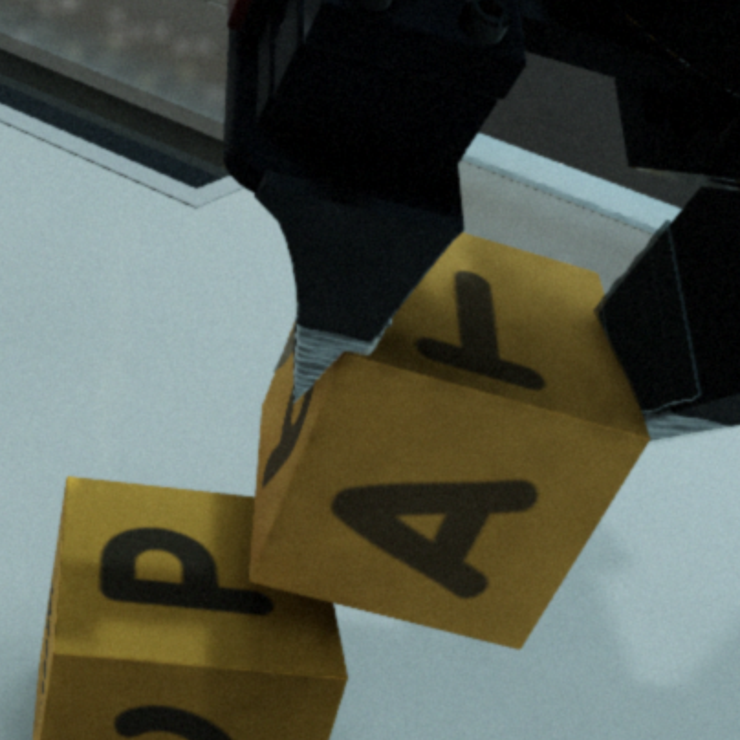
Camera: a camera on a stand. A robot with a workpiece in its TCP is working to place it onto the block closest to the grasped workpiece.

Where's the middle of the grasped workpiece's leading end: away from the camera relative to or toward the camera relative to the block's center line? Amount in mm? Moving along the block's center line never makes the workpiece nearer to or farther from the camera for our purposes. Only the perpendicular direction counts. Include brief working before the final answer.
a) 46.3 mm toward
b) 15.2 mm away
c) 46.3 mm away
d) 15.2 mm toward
Lower end at x=382, y=520, block at x=198, y=568
Gap along the axis ≈ 9.8 mm
Pushed straight on, it lands at x=369, y=562
Its miss has a component of 50.2 px away from the camera
Scale that way ≈ 3.31 px/mm
Offset = 50.2 / 3.31 = 15.2 mm
Answer: b
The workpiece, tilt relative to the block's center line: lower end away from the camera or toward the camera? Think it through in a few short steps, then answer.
If it were straight, the workpiece would be seen about 56° from end-on
It's seen about 52° from end-on
Its tail end leans 56 - 52 = 4° toward the camera, so its lower end points away from the camera
Answer: away
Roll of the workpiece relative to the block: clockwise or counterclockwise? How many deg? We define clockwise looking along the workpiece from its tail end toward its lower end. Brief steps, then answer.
Across its lower end, its midline runs from x=254, y=487 to x=505, y=553
Matched to the block, that would run from x=254, y=496 to x=503, y=543
So it's rolled about 6° clockwise
Answer: clockwise, 6 deg
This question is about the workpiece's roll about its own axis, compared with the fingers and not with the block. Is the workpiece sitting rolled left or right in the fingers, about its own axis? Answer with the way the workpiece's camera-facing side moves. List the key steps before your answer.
Across its lower end, its midline runs from x=254, y=487 to x=505, y=553
Square in the fingers, that would run from x=254, y=496 to x=503, y=544
So it's rolled about 6° left
Answer: left
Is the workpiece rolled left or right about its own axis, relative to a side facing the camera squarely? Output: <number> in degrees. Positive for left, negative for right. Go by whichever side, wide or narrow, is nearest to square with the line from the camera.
-18
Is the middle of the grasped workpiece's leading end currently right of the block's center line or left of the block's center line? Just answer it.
right
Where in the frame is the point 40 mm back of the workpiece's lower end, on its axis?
x=464, y=352
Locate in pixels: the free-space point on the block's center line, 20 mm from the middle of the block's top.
x=217, y=478
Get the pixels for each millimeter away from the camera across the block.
3.5
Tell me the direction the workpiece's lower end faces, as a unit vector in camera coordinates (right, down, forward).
[-0.30, 0.77, 0.57]
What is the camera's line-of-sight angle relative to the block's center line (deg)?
52 deg
